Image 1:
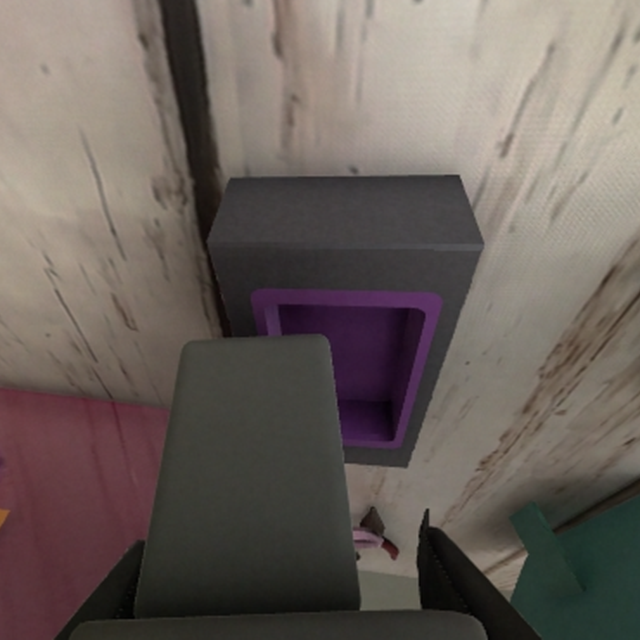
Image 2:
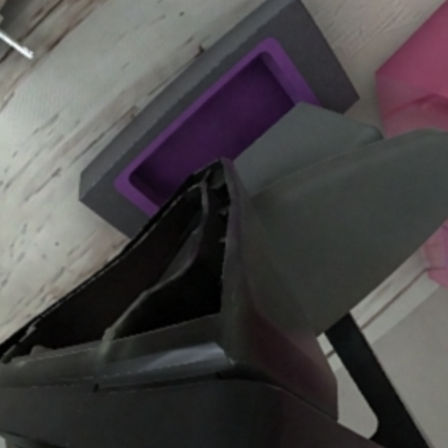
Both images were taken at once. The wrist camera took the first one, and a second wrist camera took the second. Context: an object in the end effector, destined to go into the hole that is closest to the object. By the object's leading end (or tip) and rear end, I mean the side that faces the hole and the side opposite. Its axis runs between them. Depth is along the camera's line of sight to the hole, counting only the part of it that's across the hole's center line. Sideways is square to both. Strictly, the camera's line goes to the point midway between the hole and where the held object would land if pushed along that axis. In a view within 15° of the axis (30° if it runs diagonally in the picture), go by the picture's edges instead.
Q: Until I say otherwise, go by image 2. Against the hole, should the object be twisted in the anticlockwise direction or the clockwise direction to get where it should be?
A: anticlockwise
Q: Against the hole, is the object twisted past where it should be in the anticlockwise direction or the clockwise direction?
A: clockwise
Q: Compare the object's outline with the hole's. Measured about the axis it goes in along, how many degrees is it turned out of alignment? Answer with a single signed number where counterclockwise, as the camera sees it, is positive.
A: -2 degrees
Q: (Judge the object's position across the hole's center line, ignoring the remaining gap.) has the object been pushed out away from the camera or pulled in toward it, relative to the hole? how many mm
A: pushed out away from the camera, 22 mm
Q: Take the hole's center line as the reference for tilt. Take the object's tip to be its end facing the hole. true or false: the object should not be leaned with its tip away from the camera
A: true
